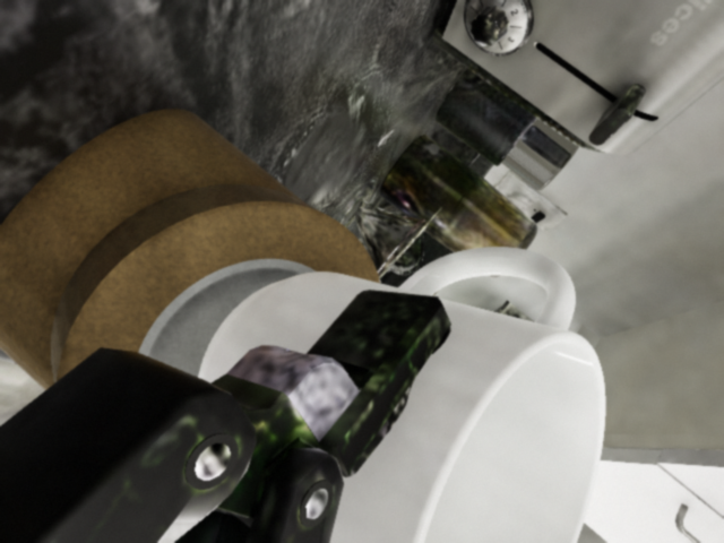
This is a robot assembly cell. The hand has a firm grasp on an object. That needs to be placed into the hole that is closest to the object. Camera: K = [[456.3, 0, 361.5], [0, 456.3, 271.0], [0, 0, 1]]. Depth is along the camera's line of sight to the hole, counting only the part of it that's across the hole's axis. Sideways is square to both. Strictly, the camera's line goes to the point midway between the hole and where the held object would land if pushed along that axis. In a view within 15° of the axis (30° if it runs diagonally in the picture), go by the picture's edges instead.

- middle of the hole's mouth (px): (253, 362)
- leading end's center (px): (288, 371)
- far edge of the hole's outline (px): (297, 414)
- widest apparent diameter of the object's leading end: 199 px
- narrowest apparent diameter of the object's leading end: 149 px
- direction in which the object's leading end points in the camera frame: [-0.67, -0.17, 0.72]
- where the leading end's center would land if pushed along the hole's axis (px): (267, 346)
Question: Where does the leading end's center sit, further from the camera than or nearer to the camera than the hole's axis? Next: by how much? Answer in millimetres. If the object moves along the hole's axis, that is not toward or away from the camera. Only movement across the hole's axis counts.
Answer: nearer, 2 mm
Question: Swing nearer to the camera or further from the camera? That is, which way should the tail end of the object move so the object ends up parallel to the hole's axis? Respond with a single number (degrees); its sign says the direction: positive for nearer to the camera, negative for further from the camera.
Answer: -6.0
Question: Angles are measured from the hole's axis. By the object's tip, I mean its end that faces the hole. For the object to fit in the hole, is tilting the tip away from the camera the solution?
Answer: No
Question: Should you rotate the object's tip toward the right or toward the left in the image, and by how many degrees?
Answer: Toward the right, 11.3°
